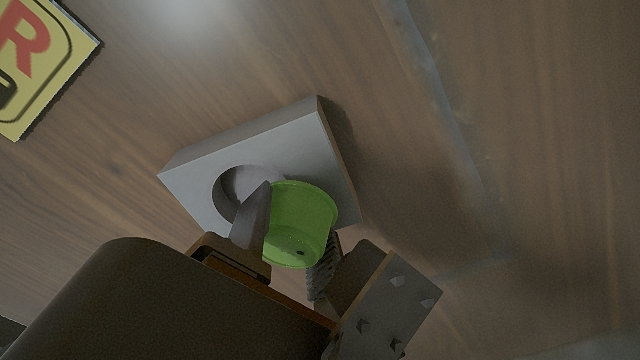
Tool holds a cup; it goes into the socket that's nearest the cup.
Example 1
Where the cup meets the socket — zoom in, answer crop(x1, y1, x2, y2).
crop(170, 90, 440, 360)
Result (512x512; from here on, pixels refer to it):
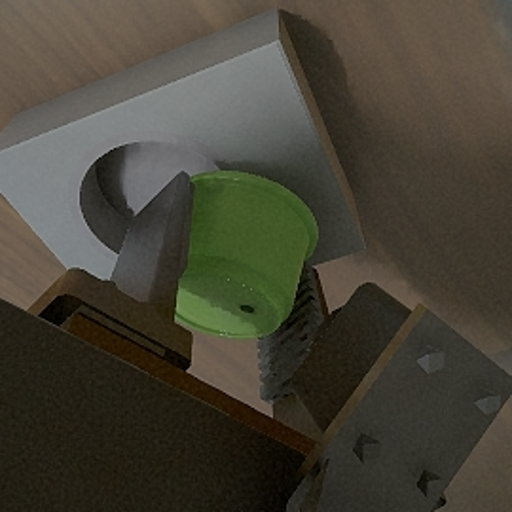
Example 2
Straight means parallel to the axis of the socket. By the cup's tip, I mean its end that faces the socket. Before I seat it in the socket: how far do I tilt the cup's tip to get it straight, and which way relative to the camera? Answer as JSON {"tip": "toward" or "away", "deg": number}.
{"tip": "away", "deg": 15}
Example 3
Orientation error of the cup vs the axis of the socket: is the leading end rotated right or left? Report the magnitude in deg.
right, 8°
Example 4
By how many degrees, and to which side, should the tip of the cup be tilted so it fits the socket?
8° to the left
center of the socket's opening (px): [160, 209]
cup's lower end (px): [242, 223]
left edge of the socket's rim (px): [79, 196]
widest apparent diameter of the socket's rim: 160 px
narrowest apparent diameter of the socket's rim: 123 px
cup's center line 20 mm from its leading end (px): [227, 274]
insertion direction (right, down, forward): [-0.03, -0.54, 0.84]
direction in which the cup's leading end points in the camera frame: [0.17, -0.71, 0.68]
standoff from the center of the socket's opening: 7.7 mm
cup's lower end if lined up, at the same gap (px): [155, 223]
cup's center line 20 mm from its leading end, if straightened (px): [239, 265]
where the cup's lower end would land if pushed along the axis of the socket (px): [243, 208]
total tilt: 17°
